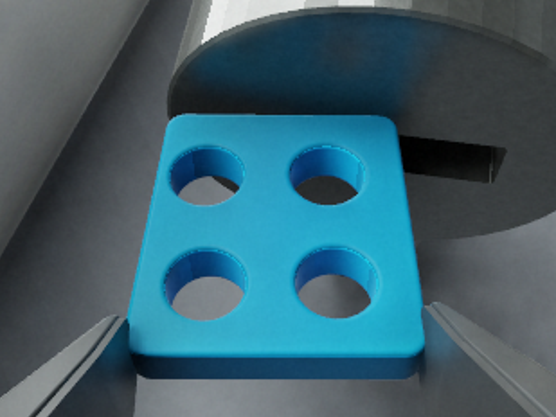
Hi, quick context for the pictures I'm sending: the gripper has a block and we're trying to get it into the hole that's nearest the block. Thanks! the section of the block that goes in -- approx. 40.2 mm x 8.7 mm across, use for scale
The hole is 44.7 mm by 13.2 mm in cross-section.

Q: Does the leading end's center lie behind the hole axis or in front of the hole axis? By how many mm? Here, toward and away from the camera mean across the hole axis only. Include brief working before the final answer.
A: Leading end at x=279, y=128, hole at x=375, y=151
Gap along the axis ≈ 2.9 mm
Pushed straight in, it lands at x=282, y=114
Its miss has a component of 21.2 px toward the viewer
Scale that way ≈ 2.88 px/mm
Offset = 21.2 / 2.88 = 7.4 mm
Answer: In front, 7.4 mm
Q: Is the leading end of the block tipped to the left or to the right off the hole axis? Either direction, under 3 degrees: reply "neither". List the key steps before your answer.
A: Leading end at x=279, y=128
30 mm back along its center line: x=279, y=277
If it were straight, that would be at x=247, y=289
The difference has a component of 31.0 px to the right
At about 6.44 px/mm, that's 31.0 / 6.44 = 4.8 mm
Its rear end leans asin(4.8 / 30) = 9° that way, so its leading end points to the left
Answer: Left
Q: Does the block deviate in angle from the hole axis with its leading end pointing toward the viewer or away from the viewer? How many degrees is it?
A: Away, 10 degrees
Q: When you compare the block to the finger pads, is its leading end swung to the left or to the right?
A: Right
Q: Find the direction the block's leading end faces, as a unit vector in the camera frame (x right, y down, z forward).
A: [0.02, -0.81, 0.59]
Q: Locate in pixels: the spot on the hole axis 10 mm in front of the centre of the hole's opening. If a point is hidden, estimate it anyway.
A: x=368, y=199
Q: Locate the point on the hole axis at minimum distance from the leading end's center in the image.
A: x=373, y=164
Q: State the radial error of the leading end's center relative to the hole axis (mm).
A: 18.9 mm
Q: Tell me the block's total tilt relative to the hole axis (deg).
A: 14 degrees
